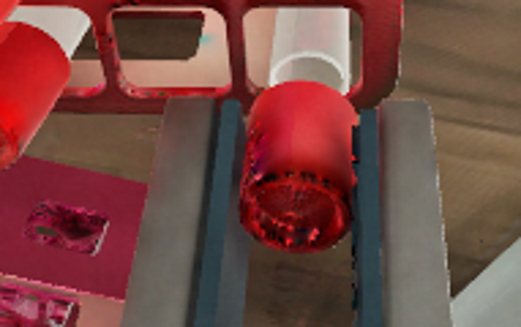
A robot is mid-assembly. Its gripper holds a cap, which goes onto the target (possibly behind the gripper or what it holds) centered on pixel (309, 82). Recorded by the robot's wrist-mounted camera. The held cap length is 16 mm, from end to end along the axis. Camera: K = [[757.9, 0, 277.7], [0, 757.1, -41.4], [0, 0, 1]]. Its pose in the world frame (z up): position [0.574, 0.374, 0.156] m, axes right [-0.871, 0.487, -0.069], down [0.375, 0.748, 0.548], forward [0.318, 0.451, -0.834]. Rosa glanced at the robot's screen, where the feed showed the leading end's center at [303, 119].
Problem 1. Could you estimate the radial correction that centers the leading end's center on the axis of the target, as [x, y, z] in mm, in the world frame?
[-1.6, -1.6, 0.0]

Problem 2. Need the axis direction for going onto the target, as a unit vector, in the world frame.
[0.00, 0.00, -1.00]

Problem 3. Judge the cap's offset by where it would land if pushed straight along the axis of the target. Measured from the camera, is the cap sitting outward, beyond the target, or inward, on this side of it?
Outward

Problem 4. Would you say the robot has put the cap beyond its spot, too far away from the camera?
Yes

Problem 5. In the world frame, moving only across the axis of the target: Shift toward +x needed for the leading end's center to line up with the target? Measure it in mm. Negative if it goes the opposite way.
-1.6

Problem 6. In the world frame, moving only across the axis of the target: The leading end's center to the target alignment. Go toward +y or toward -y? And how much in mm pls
-y, 1.6 mm

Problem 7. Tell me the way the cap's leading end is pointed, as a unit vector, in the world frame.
[0.00, 0.03, -1.00]

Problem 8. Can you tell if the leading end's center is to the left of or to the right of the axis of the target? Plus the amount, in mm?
left, 0.5 mm

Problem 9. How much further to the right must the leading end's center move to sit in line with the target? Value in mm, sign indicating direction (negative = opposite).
0.5
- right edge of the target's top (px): [350, 85]
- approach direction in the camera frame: [0.07, -0.55, 0.83]
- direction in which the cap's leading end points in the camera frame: [0.08, -0.53, 0.85]
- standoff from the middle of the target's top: 4.9 mm
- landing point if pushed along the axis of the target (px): [304, 94]
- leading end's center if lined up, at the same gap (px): [307, 107]
